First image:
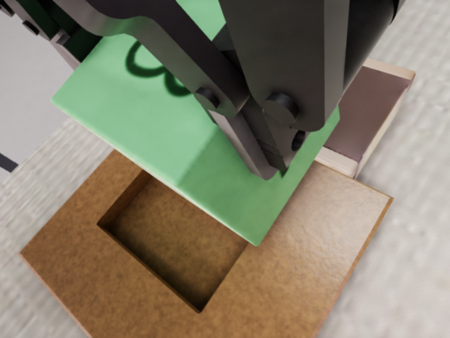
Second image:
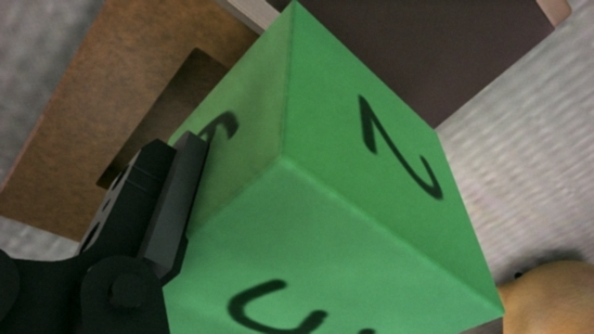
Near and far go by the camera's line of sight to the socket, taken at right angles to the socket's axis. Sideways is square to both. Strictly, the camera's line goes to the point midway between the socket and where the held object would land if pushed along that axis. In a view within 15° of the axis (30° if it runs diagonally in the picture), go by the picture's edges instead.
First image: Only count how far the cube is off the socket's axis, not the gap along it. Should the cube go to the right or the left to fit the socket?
It should go to the left.
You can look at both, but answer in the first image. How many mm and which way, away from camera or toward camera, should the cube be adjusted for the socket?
6 mm toward the camera.
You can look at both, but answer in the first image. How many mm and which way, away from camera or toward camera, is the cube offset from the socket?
6 mm away from the camera.
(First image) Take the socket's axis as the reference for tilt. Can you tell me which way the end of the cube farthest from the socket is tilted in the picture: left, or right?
Left
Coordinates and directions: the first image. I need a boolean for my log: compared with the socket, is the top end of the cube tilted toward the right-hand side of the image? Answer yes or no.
no
